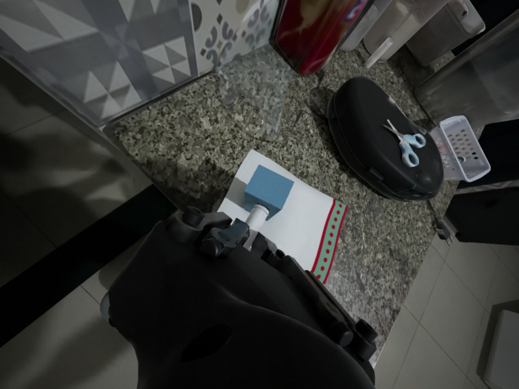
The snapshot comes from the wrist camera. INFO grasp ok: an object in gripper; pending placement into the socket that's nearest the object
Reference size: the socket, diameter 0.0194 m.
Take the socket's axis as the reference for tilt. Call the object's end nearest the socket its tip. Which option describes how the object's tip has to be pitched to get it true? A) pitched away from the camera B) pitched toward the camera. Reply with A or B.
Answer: B

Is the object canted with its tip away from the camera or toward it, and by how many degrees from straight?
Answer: Tip away from the camera, 10°

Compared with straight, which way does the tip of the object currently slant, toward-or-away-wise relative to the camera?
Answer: Away from the camera
